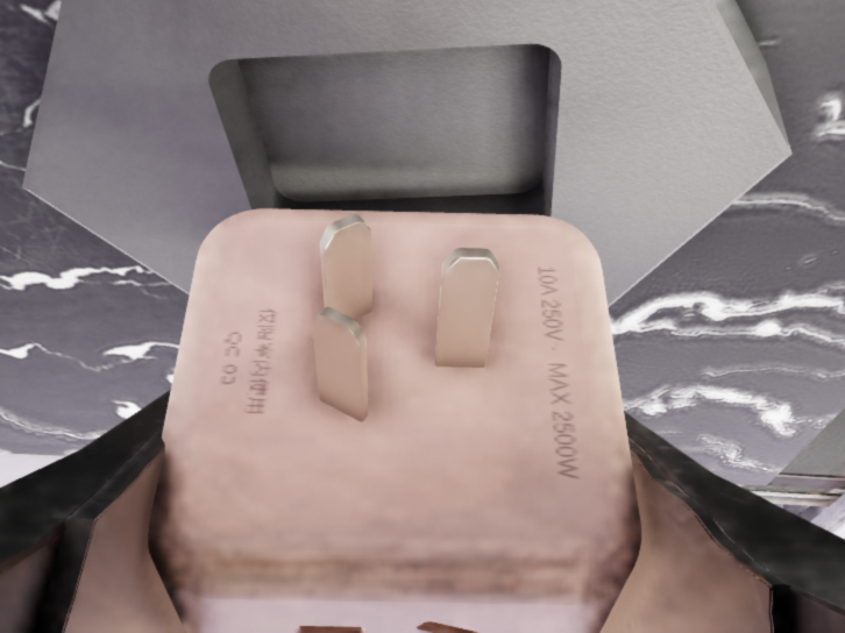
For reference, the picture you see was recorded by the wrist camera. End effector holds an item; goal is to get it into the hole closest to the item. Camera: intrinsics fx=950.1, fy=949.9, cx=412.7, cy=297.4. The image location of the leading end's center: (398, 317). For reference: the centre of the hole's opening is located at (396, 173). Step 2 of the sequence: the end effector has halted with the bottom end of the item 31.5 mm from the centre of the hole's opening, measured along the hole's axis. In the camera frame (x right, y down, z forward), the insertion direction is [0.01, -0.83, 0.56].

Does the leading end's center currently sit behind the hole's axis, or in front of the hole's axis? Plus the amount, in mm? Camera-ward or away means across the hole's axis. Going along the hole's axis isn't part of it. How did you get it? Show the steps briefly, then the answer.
Leading end at (398, 317), hole at (396, 173)
Gap along the axis ≈ 31.5 mm
Pushed straight in, it lands at (401, 175)
Its miss has a component of 1.9 px away from the viewer
Scale that way ≈ 3.57 px/mm
Offset = 1.9 / 3.57 = 0.5 mm
So: 0.5 mm behind
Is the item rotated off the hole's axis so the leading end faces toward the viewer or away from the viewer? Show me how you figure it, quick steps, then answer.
If it were straight, the item would be seen about 57° from end-on
It's seen about 53° from end-on
Its rear end leans 57 - 53 = 4° toward the viewer, so its leading end points away from the viewer
So: away
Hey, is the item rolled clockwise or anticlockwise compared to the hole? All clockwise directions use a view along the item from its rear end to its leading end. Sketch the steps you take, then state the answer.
Across its leading end, its midline runs from (252, 314) to (543, 320)
Matched to the hole, that would run from (254, 323) to (544, 311)
So it's rolled about 6° clockwise
So: clockwise
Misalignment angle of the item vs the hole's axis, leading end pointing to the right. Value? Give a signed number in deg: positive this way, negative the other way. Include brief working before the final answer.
Leading end at (398, 317)
50 mm back along its center line: (392, 611)
If it were straight, that would be at (391, 621)
The difference has a component of 0.3 px to the right
At about 7.3 px/mm, that's 0.3 / 7.3 = 0.0 mm
Its rear end leans asin(0.0 / 50) = 0° that way
So: 0
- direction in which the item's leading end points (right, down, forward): [0.01, -0.78, 0.62]
